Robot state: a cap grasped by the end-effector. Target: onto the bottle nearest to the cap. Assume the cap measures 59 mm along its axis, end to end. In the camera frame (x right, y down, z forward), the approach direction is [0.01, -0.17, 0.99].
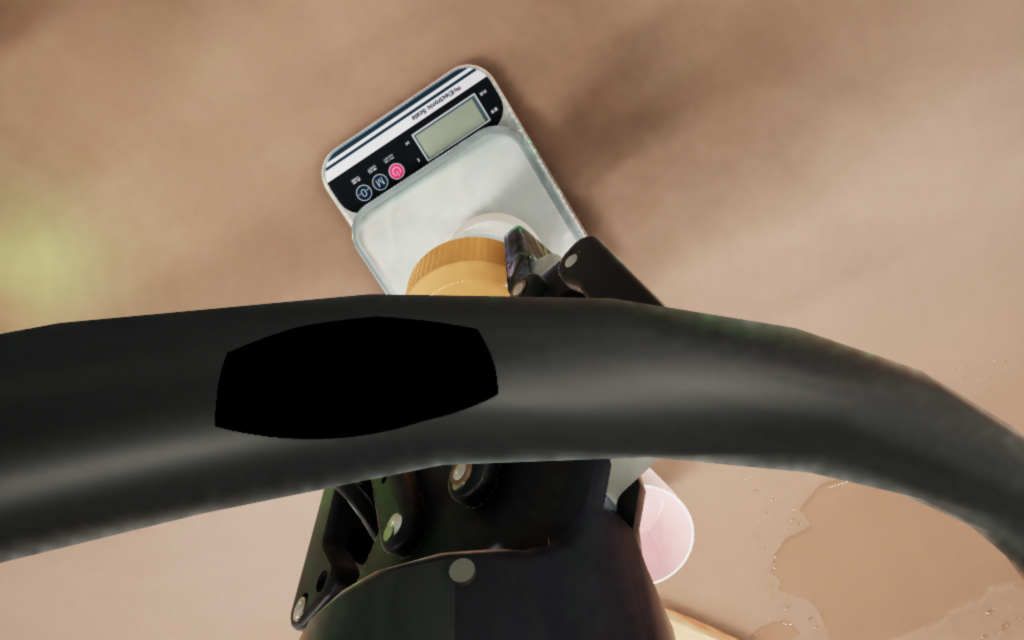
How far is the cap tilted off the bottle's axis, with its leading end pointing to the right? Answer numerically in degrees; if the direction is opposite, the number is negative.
-2.0
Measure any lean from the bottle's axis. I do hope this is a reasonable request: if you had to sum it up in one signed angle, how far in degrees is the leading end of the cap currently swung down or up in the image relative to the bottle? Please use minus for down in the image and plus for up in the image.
+25.5°
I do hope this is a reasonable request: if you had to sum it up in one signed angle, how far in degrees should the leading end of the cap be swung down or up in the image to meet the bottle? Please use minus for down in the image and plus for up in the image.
-25.5°
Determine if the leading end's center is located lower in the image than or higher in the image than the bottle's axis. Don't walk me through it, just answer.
Lower
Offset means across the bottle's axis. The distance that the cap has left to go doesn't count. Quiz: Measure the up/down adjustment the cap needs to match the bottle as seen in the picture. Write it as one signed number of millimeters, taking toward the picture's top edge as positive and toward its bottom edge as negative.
+1 mm
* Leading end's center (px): [476, 298]
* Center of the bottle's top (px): [484, 283]
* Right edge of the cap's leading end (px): [545, 297]
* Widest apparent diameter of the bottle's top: 107 px
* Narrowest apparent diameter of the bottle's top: 105 px
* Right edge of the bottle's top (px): [537, 284]
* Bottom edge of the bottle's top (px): [484, 336]
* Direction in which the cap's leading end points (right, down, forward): [-0.03, -0.57, 0.82]
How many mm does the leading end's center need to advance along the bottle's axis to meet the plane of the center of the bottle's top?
Unclear from nearly end-on: about 27 to 55 mm. A look from the side would settle it.
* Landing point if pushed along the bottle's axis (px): [483, 286]
